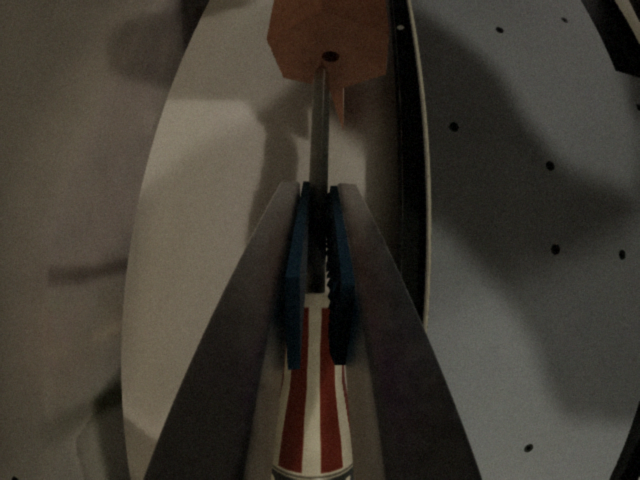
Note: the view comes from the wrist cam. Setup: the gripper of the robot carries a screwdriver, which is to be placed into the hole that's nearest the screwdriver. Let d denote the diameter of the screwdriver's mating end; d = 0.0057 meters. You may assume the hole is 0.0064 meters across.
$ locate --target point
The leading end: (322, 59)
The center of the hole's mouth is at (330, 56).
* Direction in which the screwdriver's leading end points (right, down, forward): [0.03, -0.99, 0.10]
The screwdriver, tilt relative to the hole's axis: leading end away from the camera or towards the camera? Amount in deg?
0.3° away
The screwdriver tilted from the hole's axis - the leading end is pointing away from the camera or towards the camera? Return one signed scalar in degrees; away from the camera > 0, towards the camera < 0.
0.3
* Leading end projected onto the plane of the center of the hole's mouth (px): (322, 53)
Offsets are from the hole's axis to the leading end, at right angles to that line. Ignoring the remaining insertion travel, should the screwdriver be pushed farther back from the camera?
Yes.
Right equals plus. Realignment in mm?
2.8 mm
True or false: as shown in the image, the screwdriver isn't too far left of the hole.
False
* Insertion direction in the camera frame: [0.04, -0.99, 0.10]
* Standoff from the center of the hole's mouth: 3.2 mm
